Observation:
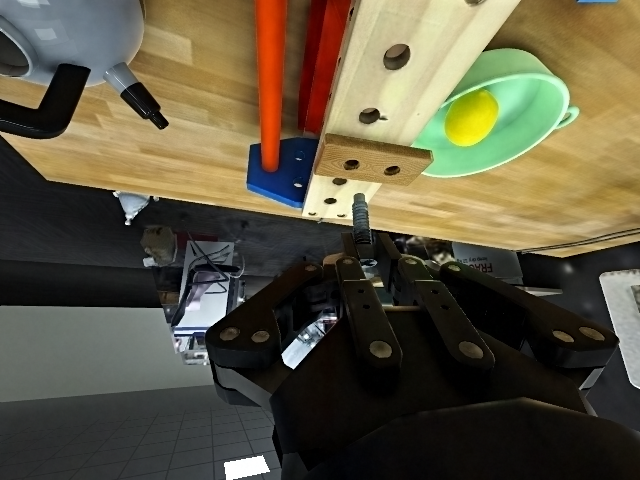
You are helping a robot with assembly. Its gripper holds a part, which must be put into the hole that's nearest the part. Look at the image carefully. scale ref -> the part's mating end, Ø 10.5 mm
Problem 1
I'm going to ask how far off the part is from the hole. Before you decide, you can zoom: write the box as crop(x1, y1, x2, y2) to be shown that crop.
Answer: crop(240, 90, 410, 260)
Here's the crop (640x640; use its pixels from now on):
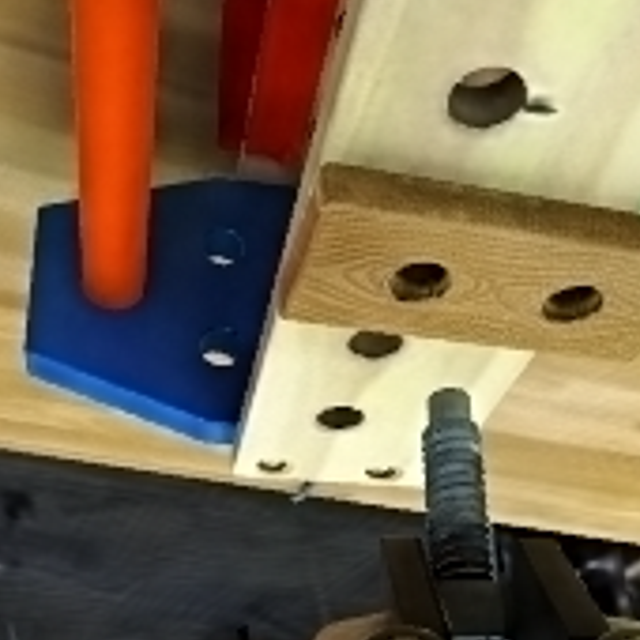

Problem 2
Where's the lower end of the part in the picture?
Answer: x=448, y=398

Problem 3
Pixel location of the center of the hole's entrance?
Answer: x=420, y=283

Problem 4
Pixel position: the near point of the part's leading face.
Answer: x=447, y=386

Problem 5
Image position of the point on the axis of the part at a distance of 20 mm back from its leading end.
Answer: x=454, y=489

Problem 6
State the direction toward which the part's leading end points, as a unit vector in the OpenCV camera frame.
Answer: [0.00, -0.91, 0.42]

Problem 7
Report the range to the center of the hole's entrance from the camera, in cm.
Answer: 21.8 cm

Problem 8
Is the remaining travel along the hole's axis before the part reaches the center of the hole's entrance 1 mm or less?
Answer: No

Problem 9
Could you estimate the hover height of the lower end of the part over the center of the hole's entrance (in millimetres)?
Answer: 33

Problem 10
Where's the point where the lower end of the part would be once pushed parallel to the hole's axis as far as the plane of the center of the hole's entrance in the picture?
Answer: x=437, y=256

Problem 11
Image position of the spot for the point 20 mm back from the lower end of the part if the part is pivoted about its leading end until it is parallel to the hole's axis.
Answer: x=455, y=493

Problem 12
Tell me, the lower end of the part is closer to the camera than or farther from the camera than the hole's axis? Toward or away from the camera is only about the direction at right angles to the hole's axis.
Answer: Closer

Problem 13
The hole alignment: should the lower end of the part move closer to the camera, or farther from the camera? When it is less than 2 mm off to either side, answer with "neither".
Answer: Farther

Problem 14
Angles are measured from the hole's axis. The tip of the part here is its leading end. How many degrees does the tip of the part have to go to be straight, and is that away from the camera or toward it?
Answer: 5.0°, toward the camera

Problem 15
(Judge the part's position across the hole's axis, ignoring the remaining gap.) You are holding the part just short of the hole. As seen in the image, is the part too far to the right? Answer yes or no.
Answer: Yes

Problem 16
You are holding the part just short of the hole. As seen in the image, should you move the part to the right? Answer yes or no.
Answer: No
